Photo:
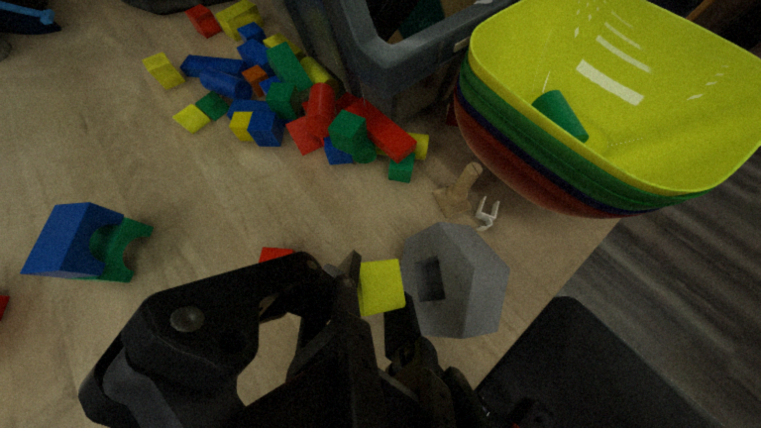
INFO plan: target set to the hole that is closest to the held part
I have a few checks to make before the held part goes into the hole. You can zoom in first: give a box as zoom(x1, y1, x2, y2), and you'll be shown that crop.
zoom(350, 210, 480, 340)
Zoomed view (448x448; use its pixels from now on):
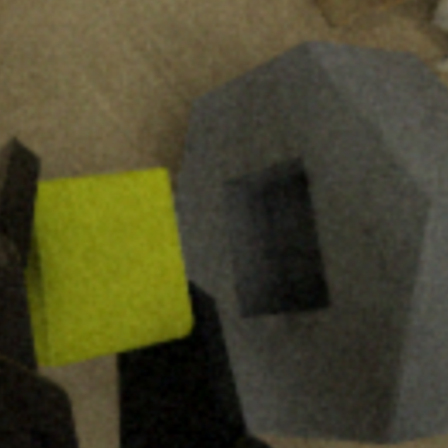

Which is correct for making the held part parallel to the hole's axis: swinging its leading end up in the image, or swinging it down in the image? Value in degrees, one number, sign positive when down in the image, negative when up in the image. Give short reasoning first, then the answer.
Leading end at (142,253)
20 mm back along its center line: (52,268)
If it were straight, that would be at (51,256)
The difference has a component of 11.9 px down in the image
At about 5.58 px/mm, that's 11.9 / 5.58 = 2.1 mm
Its rear end leans asin(2.1 / 20) = 6° that way, so its leading end points up in the image
So: +6

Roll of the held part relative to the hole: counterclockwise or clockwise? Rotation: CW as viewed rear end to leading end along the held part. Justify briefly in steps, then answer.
Across its leading end, its midline runs from (130,177) to (154,332)
Matched to the hole, that would run from (128,178) to (157,332)
So it's rolled about 4° clockwise
So: clockwise

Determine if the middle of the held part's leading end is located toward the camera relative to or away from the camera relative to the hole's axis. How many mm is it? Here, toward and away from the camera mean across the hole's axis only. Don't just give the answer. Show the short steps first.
Leading end at (142,253), hole at (270,239)
Gap along the axis ≈ 33.2 mm
Pushed straight in, it lands at (271,248)
Its miss has a component of 0.5 px toward the camera
Scale that way ≈ 2.97 px/mm
Offset = 0.5 / 2.97 = 0.2 mm
So: 0.2 mm toward
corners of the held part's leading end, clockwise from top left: (98,187), (168,166), (197,334), (118,331)
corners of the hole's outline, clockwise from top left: (220,183), (302,154), (331,307), (239,318)
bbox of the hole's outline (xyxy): [220, 154, 331, 318]
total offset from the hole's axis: 2.0 mm
